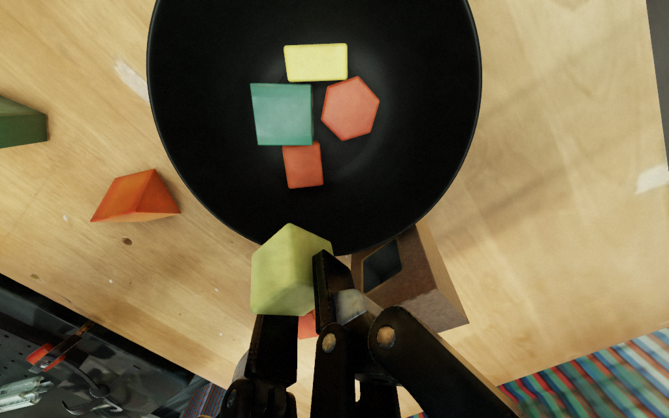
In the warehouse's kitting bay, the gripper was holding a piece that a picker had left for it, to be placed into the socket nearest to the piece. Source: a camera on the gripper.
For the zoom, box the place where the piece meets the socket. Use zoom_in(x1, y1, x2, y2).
zoom_in(160, 128, 450, 418)
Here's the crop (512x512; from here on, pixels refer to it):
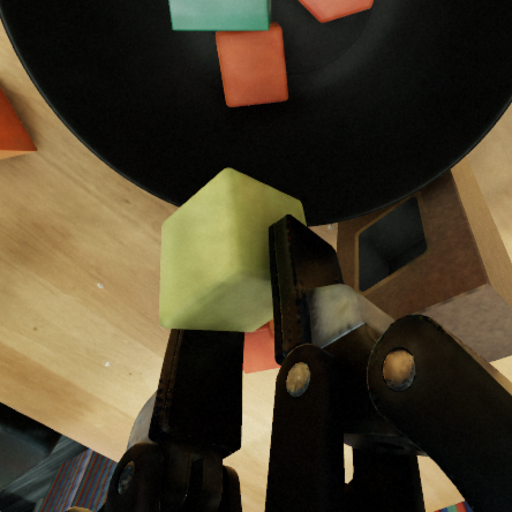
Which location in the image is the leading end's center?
[278, 264]
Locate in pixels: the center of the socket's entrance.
[389, 241]
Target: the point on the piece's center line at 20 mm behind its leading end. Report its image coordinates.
[232, 252]
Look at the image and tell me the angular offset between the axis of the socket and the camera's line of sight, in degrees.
52
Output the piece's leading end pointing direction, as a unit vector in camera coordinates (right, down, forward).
[0.59, 0.38, 0.71]
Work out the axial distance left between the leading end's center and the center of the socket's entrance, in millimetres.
35.3
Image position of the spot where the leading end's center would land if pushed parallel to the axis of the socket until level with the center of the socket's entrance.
[349, 321]
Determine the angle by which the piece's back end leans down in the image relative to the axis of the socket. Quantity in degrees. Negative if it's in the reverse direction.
12
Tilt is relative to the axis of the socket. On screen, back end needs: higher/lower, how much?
Higher, 12°
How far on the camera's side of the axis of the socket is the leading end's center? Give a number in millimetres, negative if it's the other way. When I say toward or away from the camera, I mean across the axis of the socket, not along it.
10.2
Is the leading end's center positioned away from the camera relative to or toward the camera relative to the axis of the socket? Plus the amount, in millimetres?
10.2 mm toward
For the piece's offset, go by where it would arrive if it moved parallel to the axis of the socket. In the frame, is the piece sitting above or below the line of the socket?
Below
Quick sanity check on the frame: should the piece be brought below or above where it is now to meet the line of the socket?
Above
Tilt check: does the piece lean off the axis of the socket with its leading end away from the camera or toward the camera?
away
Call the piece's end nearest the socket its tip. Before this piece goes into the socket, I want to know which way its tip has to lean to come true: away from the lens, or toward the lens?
Toward the lens
